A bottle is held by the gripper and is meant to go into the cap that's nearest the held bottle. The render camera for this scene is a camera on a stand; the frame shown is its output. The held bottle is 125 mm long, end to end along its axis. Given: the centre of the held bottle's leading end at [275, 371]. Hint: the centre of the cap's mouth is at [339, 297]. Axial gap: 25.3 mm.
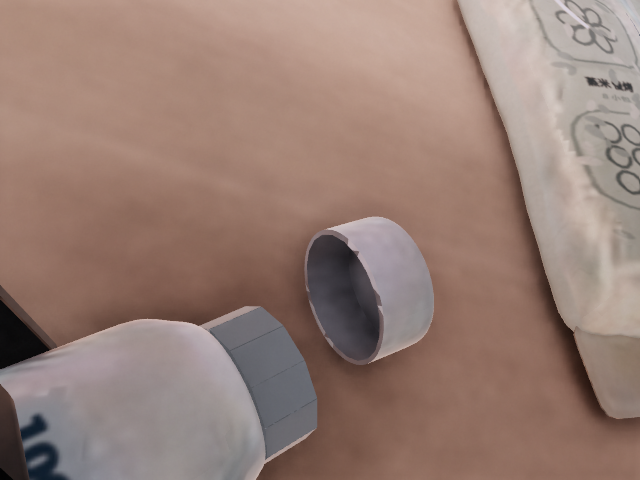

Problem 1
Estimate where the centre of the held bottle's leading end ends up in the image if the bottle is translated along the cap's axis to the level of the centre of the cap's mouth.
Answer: [363, 336]
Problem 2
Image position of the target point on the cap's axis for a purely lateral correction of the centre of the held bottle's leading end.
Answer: [253, 327]
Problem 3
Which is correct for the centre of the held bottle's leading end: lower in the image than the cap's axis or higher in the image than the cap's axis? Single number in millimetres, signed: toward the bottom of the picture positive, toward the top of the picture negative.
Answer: 11.4
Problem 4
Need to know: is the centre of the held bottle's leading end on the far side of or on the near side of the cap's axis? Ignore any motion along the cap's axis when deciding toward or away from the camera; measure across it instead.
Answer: near side
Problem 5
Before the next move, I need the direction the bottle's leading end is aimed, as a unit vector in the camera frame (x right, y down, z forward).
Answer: [0.78, -0.31, 0.54]
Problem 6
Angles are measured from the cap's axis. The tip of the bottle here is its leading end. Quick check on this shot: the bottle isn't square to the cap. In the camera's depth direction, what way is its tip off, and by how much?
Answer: Away from the camera, 4°
